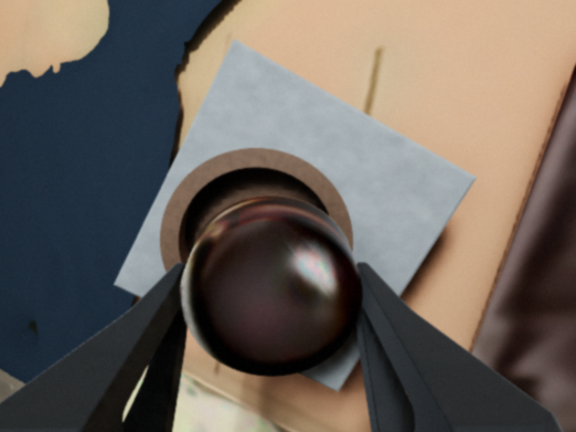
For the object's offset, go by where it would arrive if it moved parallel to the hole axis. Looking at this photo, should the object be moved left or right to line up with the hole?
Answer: It should be moved left.

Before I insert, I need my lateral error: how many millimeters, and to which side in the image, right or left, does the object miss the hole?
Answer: 5.7 mm, right

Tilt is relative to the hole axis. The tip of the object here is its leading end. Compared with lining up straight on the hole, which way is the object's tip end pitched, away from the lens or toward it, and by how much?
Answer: Toward the lens, 7°

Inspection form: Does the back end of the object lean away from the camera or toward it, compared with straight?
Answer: The back end leans 7° away from the camera.

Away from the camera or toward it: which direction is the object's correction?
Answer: Toward the camera.
